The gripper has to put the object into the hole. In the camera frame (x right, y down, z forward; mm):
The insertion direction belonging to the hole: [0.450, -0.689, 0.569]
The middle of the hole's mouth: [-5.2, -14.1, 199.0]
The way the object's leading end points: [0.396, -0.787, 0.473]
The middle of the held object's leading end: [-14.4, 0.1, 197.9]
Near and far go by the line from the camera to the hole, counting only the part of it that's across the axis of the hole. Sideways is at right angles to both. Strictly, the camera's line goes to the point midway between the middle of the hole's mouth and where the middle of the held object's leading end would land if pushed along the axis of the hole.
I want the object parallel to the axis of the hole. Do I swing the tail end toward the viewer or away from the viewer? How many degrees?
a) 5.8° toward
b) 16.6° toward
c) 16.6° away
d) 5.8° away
a
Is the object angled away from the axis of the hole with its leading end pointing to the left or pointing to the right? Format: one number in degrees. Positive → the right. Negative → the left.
-6.1
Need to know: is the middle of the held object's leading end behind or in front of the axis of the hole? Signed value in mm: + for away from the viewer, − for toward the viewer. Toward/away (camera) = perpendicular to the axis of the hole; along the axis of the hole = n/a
8.7
